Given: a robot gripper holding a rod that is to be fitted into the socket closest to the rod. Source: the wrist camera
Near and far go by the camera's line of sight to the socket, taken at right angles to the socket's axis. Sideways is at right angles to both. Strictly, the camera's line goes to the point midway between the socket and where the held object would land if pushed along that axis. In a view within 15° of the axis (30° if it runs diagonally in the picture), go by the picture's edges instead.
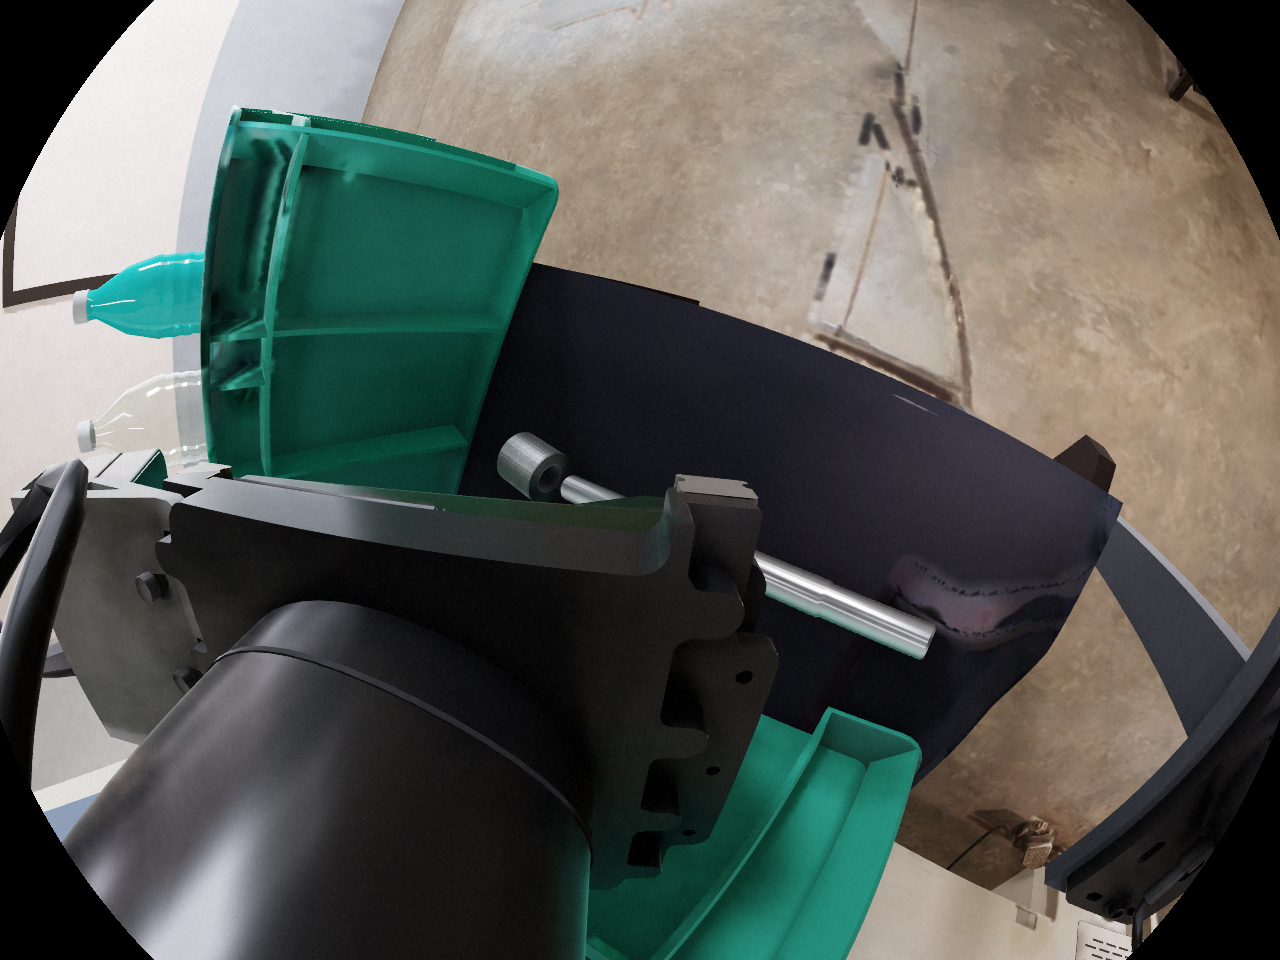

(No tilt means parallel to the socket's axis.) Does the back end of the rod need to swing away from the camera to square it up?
Yes
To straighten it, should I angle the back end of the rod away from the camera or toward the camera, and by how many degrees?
Away from the camera, 12 degrees
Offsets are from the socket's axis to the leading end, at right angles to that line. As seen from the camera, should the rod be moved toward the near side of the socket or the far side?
near
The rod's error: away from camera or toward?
Away from the camera.
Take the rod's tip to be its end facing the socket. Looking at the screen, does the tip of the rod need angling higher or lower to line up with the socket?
Higher
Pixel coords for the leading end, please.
(569, 486)
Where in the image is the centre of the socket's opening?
(550, 478)
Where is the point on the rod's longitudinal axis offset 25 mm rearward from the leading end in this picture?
(613, 507)
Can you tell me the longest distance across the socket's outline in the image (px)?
30
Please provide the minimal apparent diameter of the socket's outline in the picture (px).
18
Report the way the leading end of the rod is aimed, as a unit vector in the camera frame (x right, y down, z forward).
[-0.72, -0.27, 0.63]
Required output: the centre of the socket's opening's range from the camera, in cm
18.3 cm
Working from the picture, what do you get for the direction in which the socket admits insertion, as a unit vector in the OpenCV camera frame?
[-0.75, -0.45, 0.48]
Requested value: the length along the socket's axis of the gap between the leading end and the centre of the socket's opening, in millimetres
6.8
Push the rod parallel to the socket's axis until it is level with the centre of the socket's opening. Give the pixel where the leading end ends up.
(557, 478)
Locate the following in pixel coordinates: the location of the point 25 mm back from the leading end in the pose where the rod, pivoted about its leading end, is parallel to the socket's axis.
(616, 519)
